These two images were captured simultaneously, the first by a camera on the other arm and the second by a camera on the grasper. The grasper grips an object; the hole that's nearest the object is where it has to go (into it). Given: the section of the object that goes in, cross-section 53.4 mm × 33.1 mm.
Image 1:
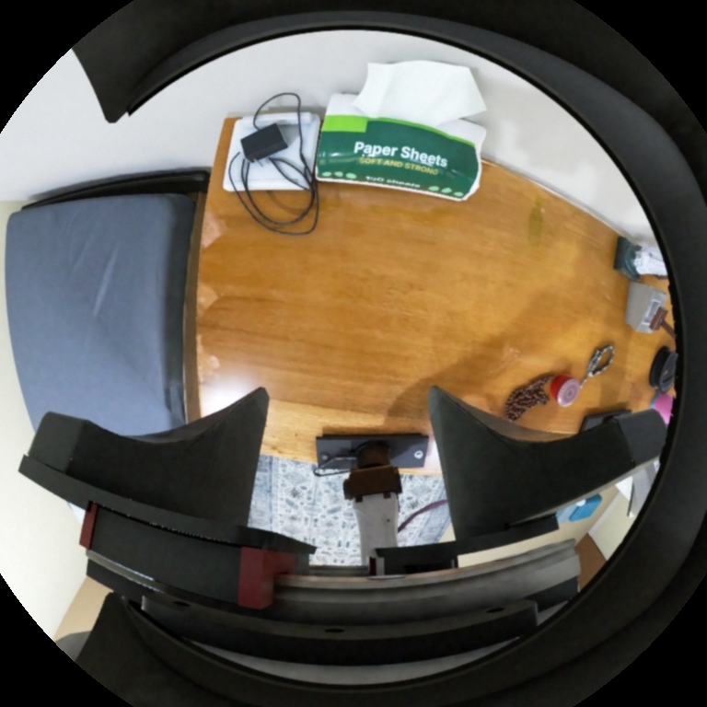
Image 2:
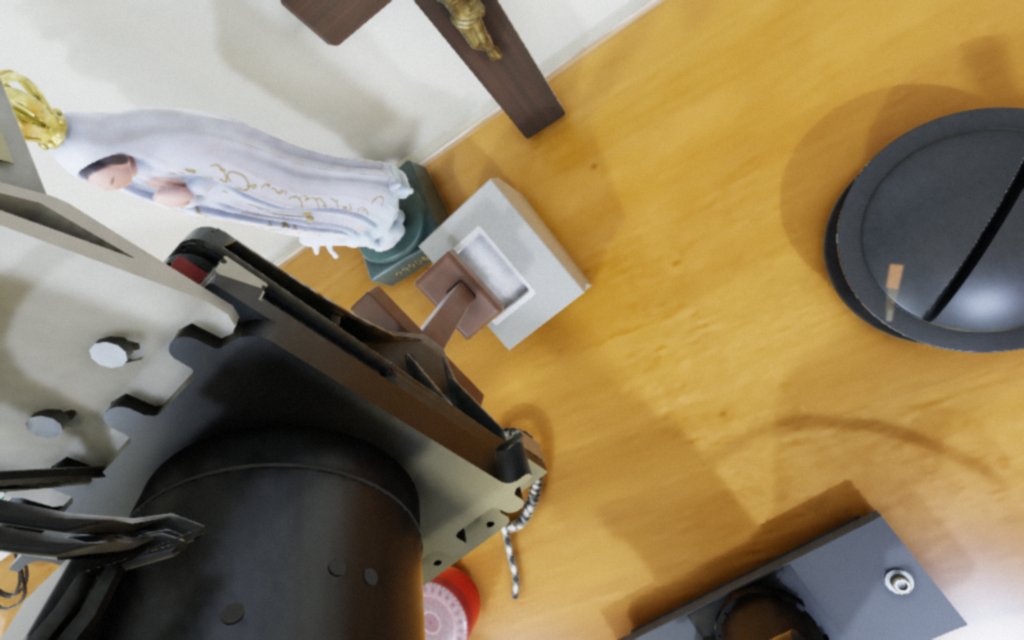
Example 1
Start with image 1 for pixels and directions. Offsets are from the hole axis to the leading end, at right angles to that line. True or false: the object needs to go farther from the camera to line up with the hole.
True
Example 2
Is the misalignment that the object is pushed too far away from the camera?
No
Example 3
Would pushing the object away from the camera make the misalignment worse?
No
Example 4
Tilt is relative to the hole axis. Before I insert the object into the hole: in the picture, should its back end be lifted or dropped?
Lifted
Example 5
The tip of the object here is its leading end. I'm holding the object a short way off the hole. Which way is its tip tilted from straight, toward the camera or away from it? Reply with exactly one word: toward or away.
toward
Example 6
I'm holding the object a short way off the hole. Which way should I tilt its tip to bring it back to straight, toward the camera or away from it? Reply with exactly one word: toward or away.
away
